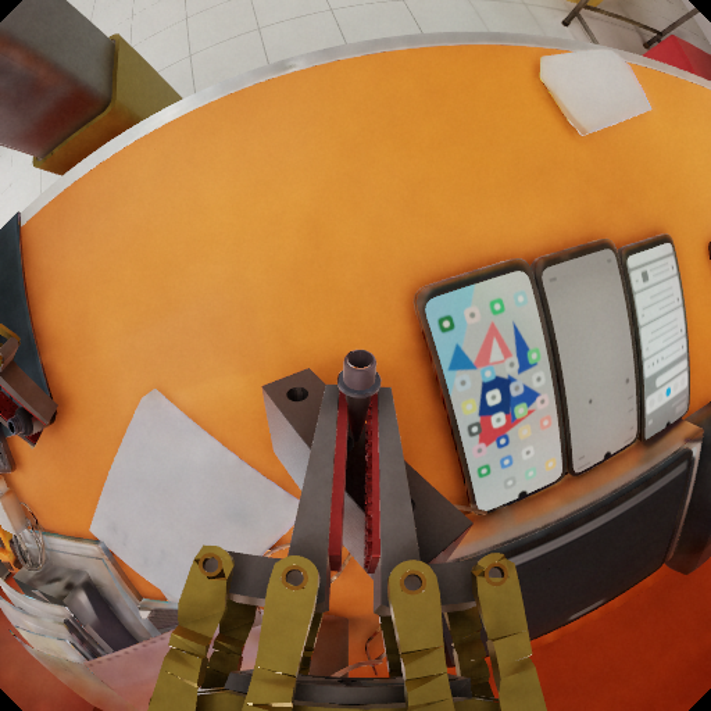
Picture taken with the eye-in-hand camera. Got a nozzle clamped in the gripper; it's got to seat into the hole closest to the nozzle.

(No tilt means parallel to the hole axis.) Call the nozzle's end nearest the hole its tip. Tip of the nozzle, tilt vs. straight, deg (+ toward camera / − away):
-7°
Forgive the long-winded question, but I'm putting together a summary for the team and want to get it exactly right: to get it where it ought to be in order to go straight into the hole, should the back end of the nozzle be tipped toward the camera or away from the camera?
Away
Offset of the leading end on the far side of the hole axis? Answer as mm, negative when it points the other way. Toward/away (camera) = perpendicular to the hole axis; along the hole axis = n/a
+0.4
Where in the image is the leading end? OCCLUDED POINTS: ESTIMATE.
(356, 439)
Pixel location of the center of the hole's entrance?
(341, 443)
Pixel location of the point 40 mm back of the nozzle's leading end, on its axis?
(360, 363)
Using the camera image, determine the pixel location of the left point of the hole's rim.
(328, 442)
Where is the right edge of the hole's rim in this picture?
(354, 444)
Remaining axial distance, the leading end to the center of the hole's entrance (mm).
2.5 mm
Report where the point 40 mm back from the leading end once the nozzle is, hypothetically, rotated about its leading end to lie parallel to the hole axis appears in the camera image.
(361, 353)
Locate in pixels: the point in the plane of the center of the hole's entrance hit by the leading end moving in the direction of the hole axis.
(356, 443)
